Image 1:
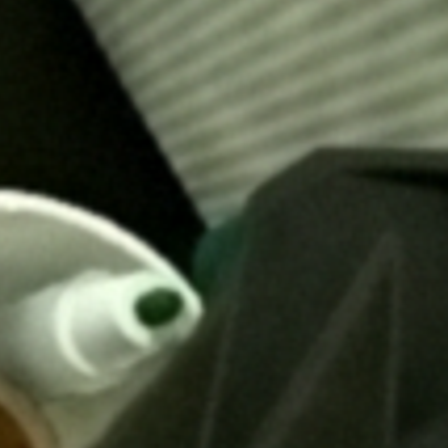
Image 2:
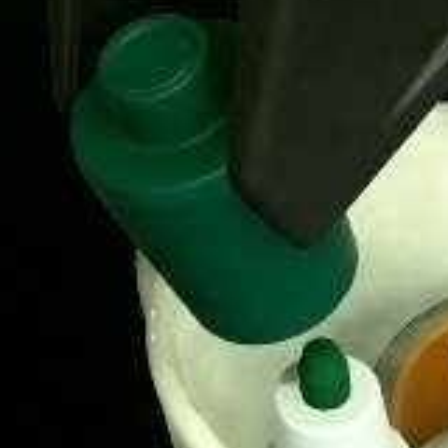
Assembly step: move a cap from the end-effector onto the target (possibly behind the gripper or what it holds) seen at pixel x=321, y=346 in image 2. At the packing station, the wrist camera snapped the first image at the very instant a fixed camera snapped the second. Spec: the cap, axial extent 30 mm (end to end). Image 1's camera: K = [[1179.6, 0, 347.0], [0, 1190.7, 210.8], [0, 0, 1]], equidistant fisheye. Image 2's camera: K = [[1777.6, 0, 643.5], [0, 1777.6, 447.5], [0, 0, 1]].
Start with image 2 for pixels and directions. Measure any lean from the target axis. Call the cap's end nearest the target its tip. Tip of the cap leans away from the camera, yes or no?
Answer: Yes
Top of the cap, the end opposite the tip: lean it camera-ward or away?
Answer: Away
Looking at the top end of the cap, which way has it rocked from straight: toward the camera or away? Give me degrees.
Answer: Toward the camera, 11°
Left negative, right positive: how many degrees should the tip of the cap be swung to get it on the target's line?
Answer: -17°
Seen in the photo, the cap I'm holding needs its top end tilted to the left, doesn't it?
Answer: No
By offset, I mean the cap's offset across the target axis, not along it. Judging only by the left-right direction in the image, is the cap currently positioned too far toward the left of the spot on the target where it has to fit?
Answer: Yes
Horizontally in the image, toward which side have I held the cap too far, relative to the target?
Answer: The left.
